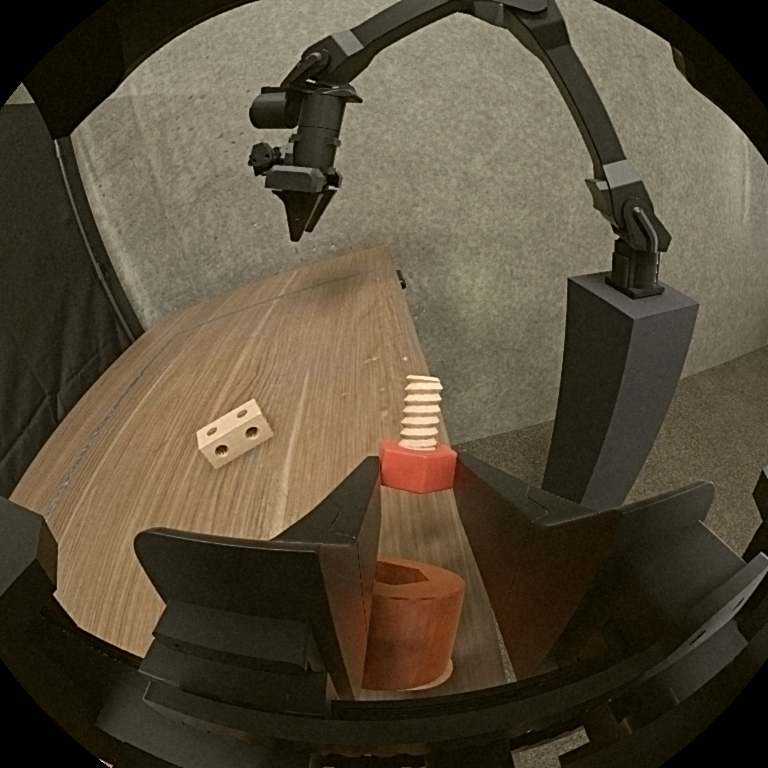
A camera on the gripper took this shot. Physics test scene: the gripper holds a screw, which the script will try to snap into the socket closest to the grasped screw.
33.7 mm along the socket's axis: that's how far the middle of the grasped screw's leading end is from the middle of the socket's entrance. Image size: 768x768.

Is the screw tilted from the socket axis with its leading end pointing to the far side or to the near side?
Far side

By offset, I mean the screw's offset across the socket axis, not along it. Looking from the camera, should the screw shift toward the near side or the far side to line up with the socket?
Far side

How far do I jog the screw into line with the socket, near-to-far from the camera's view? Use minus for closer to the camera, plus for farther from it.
+5.6 mm

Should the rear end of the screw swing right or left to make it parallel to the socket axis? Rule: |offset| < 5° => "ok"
ok

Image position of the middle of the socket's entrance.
[385, 571]

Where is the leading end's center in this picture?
[413, 481]

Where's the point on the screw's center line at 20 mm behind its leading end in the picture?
[419, 423]

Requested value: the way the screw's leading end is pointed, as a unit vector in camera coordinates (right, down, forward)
[-0.10, 0.99, -0.01]

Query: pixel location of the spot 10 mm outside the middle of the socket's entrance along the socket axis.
[389, 545]

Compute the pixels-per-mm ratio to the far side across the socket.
0.7

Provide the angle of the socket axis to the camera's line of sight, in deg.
76

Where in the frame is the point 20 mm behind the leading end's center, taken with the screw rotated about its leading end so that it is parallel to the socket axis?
[420, 424]

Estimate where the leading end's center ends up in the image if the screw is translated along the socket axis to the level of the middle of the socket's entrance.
[398, 577]
